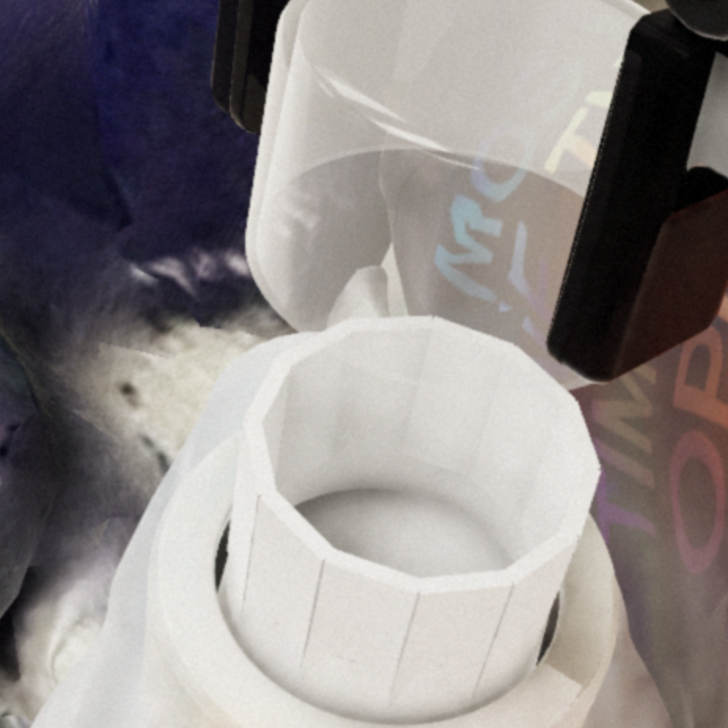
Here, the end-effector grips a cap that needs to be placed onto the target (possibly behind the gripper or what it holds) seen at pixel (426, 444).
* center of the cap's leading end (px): (460, 261)
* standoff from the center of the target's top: 16.4 mm
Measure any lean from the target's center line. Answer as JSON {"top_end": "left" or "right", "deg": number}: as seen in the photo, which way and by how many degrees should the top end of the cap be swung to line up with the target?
{"top_end": "right", "deg": 2}
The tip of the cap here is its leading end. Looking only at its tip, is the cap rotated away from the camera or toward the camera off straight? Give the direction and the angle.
Toward the camera, 8°
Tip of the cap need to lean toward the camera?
No
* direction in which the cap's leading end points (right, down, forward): [-0.23, 0.72, 0.65]
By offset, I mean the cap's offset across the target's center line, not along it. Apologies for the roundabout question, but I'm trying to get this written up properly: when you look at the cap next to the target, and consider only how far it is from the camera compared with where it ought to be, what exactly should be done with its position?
Move it closer to the camera
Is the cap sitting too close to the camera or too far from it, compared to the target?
Too far
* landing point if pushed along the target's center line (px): (434, 361)
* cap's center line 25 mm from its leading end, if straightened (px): (507, 78)
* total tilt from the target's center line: 9°
